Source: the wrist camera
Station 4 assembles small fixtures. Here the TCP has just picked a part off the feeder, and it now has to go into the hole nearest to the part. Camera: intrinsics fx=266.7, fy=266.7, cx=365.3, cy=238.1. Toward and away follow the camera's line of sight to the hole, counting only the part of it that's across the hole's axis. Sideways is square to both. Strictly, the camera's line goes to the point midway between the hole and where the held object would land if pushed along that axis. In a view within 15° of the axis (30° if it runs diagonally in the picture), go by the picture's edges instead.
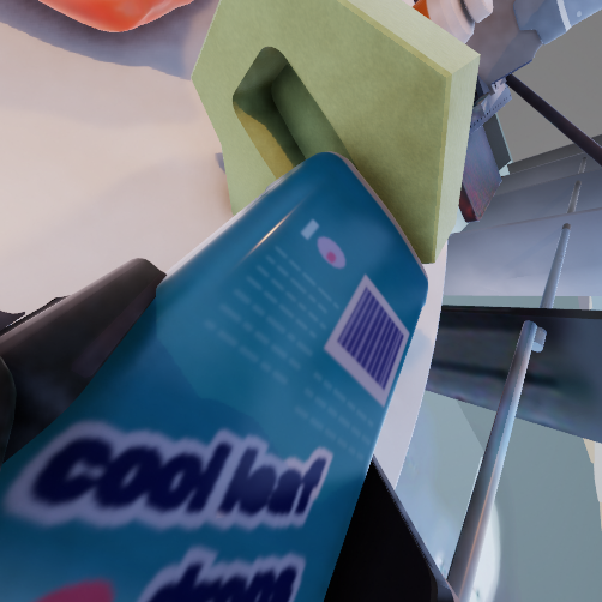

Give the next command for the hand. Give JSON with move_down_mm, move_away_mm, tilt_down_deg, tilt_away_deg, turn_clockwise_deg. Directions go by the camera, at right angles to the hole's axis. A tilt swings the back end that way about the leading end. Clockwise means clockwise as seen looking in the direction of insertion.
{"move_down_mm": -28.4, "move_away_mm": 5.1, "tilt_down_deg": -6, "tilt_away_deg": 3, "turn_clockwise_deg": 0}
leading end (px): [360, 229]
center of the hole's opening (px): [306, 167]
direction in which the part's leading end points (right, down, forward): [0.41, -0.65, 0.64]
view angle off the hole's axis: 51°
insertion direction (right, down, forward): [0.51, -0.59, 0.62]
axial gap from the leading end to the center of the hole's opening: 4 mm
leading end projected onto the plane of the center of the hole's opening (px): [366, 223]
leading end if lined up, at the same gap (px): [299, 171]
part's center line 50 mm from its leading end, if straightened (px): [248, 351]
